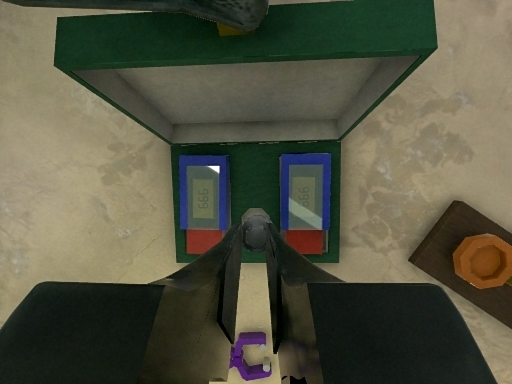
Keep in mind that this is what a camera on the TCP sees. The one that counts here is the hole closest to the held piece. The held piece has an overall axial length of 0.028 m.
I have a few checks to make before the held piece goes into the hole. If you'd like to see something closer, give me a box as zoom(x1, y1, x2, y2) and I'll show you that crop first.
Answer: zoom(210, 170, 310, 270)
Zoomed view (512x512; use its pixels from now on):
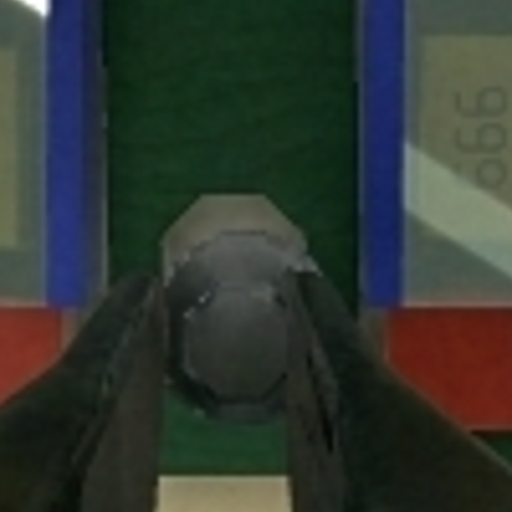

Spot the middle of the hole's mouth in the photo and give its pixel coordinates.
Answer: [232, 266]

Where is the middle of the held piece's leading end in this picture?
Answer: [245, 319]

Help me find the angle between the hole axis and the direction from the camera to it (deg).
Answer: 13°

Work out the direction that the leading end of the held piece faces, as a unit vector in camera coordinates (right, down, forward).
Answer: [0.03, 0.07, 1.00]

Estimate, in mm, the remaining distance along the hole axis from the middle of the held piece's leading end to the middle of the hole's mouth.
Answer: Hard to tell from nearly end-on: about 49 to 73 mm. A side view would help.

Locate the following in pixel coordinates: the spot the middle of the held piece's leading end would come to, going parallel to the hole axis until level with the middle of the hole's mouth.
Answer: [257, 234]

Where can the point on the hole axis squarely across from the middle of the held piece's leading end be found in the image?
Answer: [210, 362]

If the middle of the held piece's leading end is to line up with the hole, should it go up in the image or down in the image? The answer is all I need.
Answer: Down

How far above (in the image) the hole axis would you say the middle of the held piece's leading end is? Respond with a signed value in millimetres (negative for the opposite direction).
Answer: 6.5

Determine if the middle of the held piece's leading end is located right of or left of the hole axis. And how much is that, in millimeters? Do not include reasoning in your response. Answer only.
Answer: Right, 5.1 mm

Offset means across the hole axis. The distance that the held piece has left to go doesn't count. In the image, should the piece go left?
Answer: Yes

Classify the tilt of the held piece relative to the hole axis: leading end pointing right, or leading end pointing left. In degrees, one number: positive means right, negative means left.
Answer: -1

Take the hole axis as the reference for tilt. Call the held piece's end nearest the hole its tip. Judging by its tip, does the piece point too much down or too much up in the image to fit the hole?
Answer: down
